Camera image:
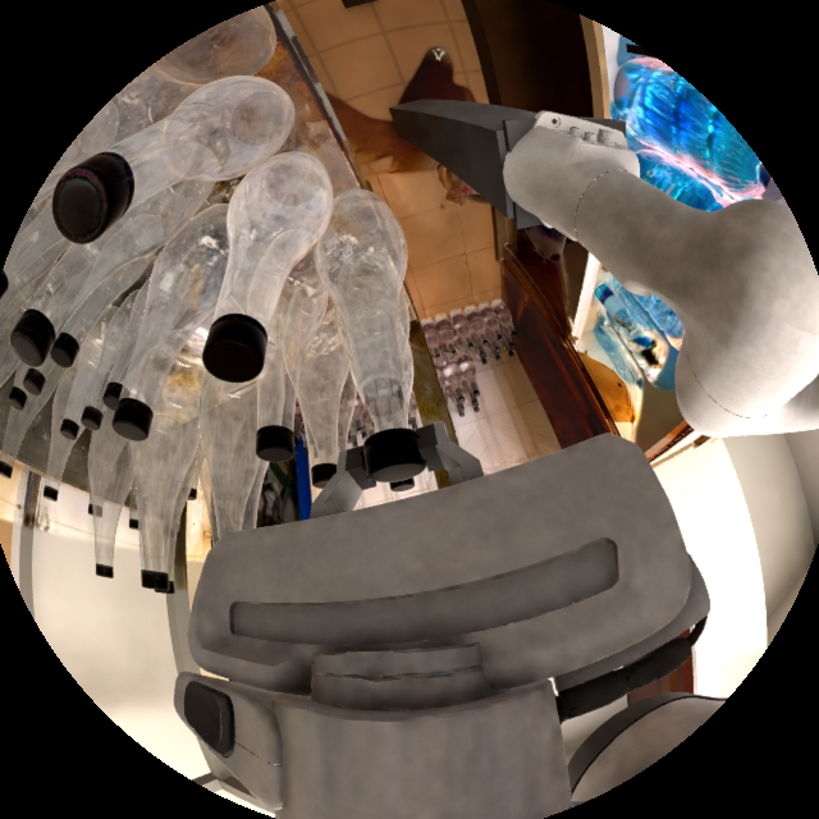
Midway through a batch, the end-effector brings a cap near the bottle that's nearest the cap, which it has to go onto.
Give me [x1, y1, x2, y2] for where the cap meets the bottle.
[330, 320, 500, 490]
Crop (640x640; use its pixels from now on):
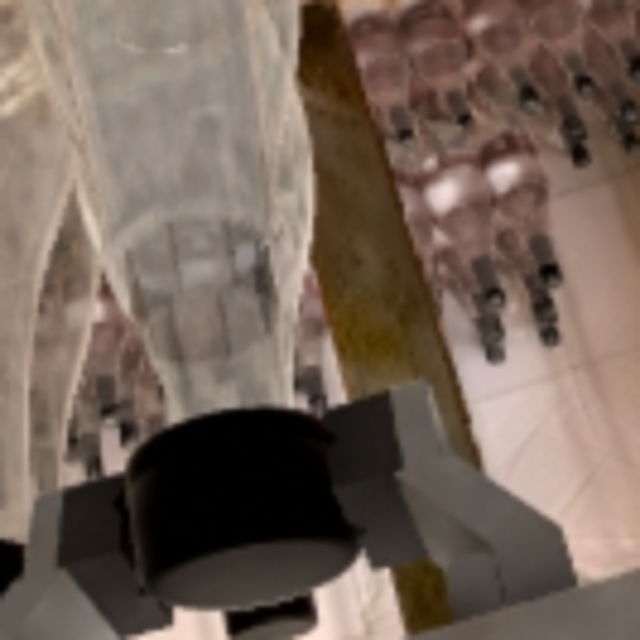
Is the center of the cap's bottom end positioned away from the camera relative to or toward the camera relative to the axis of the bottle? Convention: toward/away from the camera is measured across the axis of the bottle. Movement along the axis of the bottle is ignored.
Toward
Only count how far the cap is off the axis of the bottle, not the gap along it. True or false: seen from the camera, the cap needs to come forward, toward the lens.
False
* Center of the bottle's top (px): (207, 328)
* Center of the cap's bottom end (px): (231, 457)
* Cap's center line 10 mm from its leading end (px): (244, 524)
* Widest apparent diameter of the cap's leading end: 217 px
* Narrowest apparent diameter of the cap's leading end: 91 px
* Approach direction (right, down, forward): [-0.19, -0.85, 0.49]
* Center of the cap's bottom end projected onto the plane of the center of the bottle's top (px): (200, 288)
